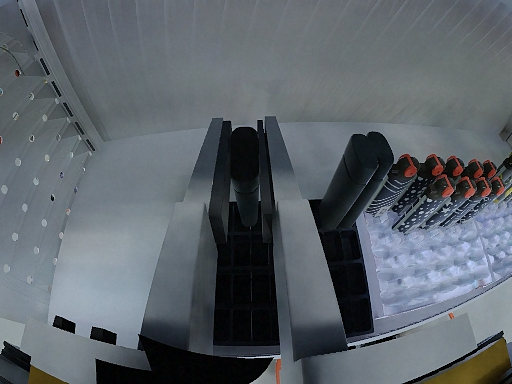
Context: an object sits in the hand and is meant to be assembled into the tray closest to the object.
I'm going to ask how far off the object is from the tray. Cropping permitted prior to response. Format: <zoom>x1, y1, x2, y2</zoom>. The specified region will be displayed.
<zoom>170, 40, 420, 290</zoom>
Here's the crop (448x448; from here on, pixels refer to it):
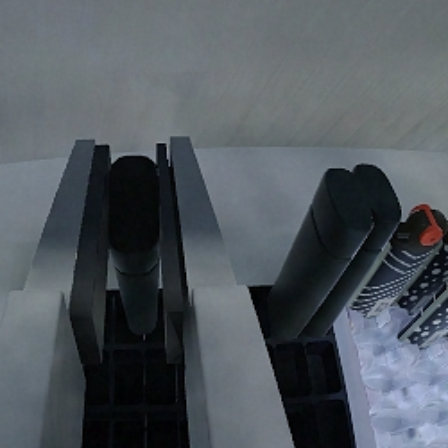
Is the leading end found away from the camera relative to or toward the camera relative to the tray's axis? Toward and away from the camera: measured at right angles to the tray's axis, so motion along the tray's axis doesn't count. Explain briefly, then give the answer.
Leading end at (141, 305), tray at (144, 317)
Gap along the axis ≈ 3.5 mm
Pushed straight in, it lands at (142, 310)
Its miss has a component of 7.4 px away from the camera
Scale that way ≈ 2.38 px/mm
Offset = 7.4 / 2.38 = 3.1 mm
=> Away
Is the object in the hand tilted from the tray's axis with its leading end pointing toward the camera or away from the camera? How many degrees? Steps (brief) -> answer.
If it were straight, the object would be seen about 29° from end-on
It's seen about 15° from end-on
Its tail end leans 29 - 15 = 14° toward the camera, so its leading end points away from the camera
=> Away, 14 deg
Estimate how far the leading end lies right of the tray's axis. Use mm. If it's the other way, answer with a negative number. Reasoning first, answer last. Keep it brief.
Leading end at (141, 305), tray at (144, 317)
Gap along the axis ≈ 3.5 mm
Pushed straight in, it lands at (142, 310)
Its miss has a component of 1.0 px left
Scale that way ≈ 2.7 px/mm
Offset = 1.0 / 2.7 = 0.4 mm
=> -0.4
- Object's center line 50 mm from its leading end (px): (137, 256)
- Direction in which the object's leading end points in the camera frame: [-0.01, 0.33, 0.94]
